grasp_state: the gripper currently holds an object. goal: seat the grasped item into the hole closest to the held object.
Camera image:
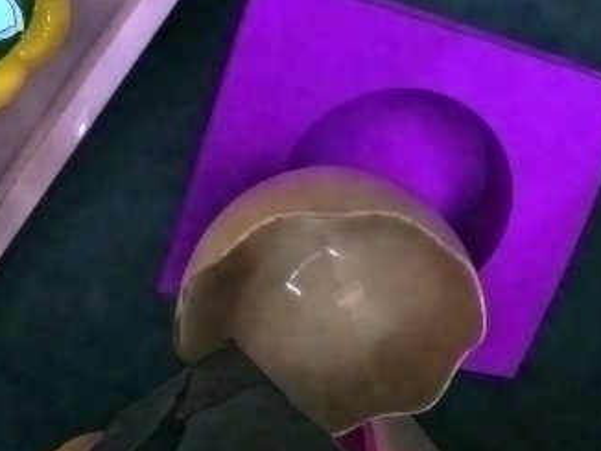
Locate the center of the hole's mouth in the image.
(396, 205)
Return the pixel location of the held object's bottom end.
(320, 226)
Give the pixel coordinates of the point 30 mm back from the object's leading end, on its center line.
(331, 341)
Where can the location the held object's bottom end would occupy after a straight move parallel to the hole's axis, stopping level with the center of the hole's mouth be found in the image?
(319, 214)
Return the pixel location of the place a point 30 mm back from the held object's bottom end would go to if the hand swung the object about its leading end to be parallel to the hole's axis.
(330, 306)
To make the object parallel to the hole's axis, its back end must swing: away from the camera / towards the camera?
towards
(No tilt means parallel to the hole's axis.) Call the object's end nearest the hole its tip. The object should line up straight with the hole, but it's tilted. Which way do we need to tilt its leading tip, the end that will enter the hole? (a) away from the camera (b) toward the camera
a
